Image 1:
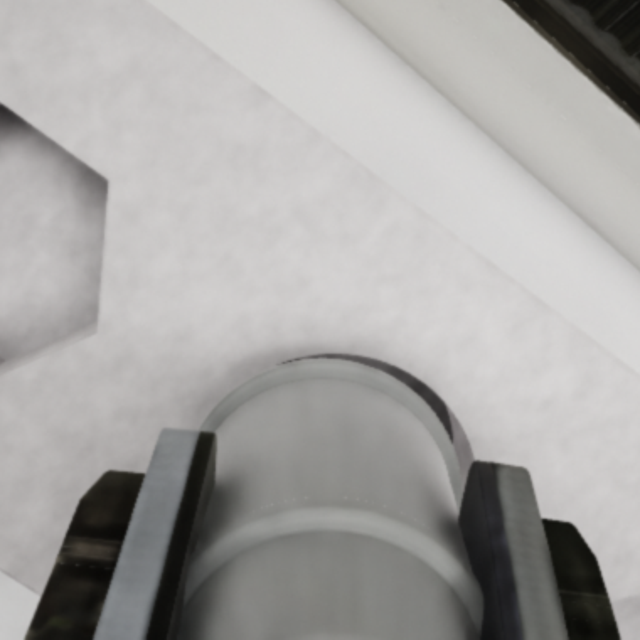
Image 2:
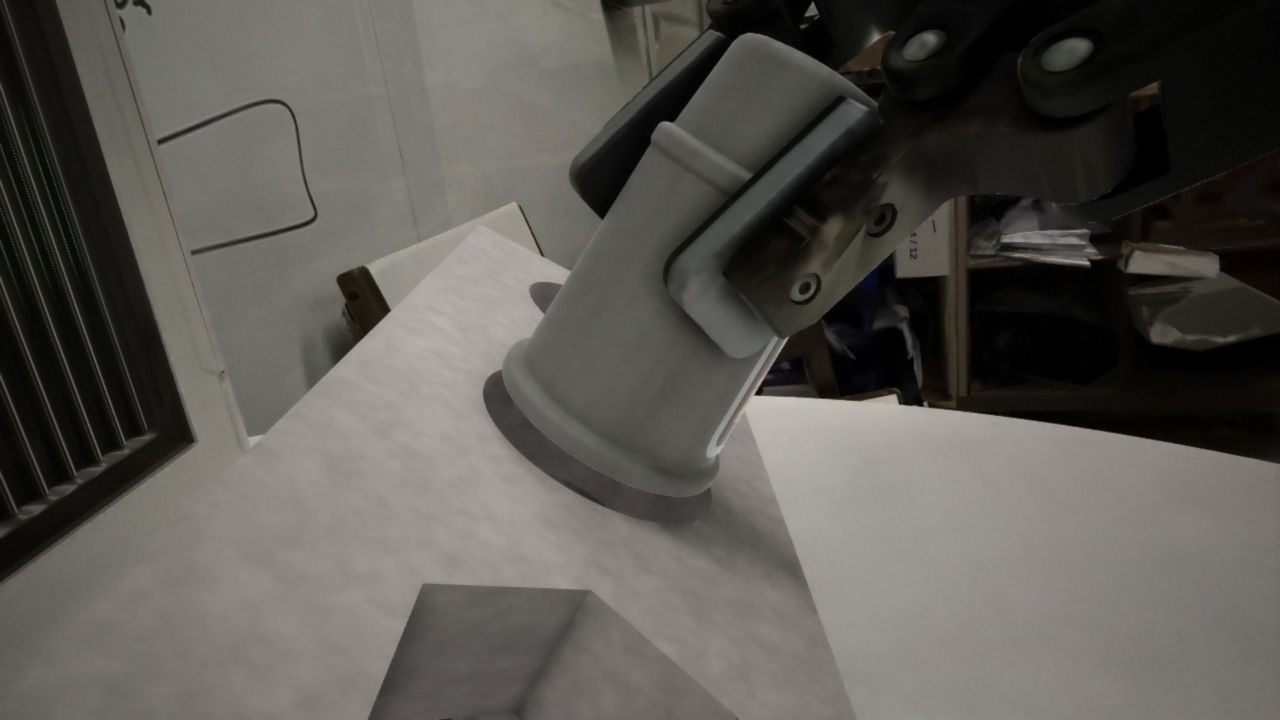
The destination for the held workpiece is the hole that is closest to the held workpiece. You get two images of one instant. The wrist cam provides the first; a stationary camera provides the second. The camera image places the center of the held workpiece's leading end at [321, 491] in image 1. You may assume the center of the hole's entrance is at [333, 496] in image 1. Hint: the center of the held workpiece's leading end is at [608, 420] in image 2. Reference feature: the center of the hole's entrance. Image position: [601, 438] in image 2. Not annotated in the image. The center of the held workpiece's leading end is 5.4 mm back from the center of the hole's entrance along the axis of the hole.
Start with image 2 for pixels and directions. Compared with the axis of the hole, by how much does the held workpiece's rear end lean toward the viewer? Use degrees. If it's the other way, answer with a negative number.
1
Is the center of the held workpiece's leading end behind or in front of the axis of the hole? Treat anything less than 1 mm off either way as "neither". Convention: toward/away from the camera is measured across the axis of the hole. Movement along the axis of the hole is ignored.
in front
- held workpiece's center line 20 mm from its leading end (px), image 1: [323, 544]
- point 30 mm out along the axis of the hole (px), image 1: [342, 580]
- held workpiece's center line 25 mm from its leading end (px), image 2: [674, 308]
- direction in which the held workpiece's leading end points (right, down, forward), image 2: [-0.48, 0.82, 0.30]
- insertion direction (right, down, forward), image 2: [-0.48, 0.83, 0.29]
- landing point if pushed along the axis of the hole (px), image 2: [595, 443]
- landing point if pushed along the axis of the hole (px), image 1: [320, 479]
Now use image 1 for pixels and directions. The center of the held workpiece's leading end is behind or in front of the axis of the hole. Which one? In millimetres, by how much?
3.3 mm in front
